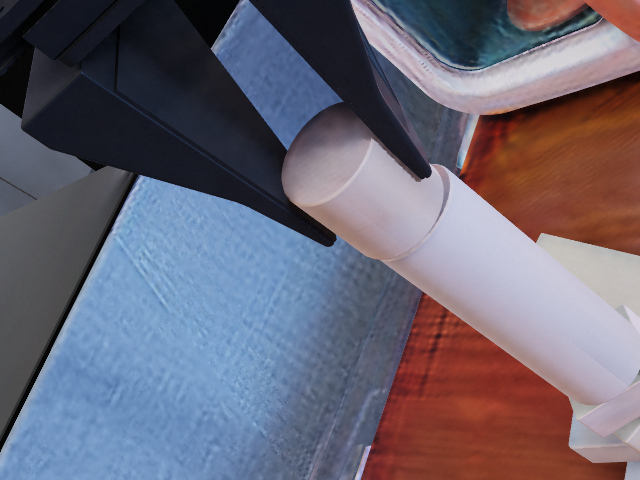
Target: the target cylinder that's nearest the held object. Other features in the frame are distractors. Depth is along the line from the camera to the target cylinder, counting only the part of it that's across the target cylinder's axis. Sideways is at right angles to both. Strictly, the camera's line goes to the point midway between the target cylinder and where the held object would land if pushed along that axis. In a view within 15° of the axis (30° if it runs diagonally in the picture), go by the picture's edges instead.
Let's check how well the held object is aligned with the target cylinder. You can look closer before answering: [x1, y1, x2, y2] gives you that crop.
[280, 110, 490, 320]
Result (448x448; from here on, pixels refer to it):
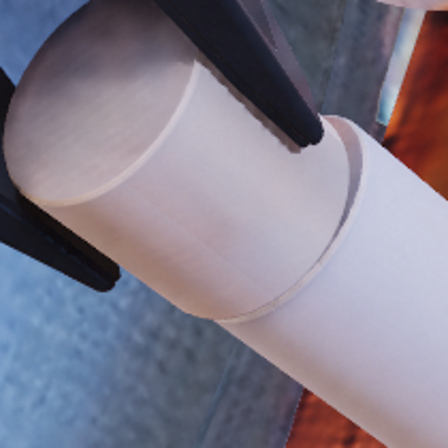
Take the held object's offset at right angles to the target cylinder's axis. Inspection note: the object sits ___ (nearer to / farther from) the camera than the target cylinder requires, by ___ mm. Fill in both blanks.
Nearer to, 1.0 mm
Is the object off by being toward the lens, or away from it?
Toward the lens, 1.0 mm.
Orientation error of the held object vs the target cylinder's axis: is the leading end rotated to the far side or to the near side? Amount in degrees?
far side, 11°
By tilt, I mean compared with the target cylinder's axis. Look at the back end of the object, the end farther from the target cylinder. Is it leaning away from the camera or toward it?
Toward it
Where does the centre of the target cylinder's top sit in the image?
[272, 214]
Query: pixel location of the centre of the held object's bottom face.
[252, 214]
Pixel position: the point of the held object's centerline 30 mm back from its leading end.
[98, 93]
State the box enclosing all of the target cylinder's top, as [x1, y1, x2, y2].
[187, 112, 365, 319]
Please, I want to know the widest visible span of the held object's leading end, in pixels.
238 px
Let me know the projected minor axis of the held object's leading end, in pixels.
159 px
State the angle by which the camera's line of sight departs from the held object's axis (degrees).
48°
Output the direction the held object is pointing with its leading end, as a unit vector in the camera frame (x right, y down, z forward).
[0.64, 0.44, 0.63]
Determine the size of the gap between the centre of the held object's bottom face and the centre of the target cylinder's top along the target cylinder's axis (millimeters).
2.9 mm
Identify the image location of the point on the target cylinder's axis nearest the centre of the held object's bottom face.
[256, 202]
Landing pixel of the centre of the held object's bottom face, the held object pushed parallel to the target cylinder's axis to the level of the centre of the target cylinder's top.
[268, 226]
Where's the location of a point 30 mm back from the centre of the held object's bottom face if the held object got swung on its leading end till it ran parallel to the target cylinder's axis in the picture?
[74, 81]
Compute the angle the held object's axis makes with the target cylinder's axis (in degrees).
11°
